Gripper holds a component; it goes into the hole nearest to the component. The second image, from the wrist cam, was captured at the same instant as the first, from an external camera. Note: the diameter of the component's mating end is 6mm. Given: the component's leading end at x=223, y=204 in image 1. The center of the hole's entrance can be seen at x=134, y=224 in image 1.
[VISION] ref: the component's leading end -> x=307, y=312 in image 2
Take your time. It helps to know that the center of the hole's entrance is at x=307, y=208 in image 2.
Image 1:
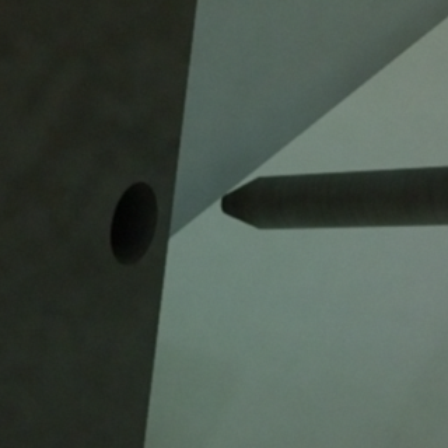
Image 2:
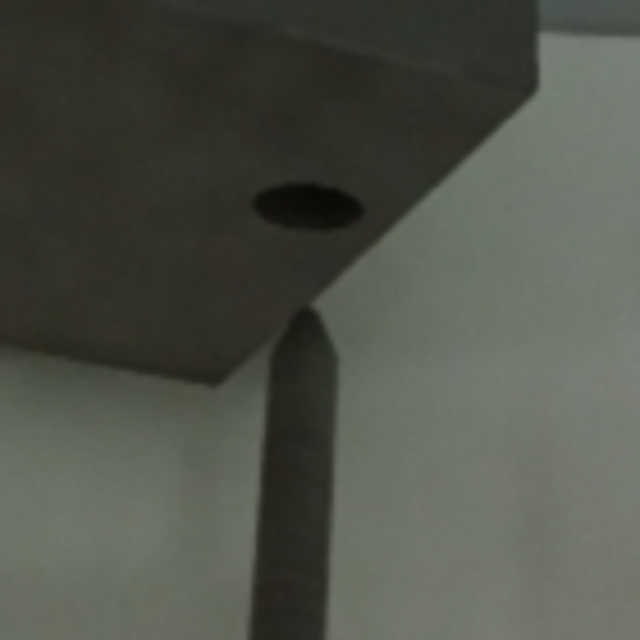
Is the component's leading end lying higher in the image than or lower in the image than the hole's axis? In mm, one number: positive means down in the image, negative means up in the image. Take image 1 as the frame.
-5

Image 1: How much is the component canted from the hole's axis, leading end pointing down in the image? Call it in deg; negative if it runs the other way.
12

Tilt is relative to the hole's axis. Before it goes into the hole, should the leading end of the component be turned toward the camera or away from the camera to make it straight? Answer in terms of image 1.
toward

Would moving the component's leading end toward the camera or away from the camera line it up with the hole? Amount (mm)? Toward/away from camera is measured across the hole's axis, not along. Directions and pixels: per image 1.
2 mm away

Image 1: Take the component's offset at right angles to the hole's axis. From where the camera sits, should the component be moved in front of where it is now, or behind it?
behind

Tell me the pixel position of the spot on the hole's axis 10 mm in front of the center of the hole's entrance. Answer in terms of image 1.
x=205, y=240

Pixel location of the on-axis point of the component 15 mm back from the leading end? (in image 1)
x=343, y=199

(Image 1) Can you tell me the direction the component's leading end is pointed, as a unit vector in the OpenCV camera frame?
[-0.84, -0.02, 0.54]

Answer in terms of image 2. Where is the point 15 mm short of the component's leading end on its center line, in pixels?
x=298, y=463

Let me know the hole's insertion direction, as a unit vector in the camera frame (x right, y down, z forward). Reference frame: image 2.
[0.06, -0.84, 0.54]

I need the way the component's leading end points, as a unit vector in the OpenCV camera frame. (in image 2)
[0.04, -0.69, 0.72]

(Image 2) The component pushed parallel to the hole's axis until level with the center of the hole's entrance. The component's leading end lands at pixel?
x=316, y=186

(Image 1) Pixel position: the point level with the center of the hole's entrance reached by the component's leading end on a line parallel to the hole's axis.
x=134, y=185

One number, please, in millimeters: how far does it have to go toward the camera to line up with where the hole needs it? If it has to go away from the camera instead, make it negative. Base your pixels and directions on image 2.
-5 mm

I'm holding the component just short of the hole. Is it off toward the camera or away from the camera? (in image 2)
It's off toward the camera.
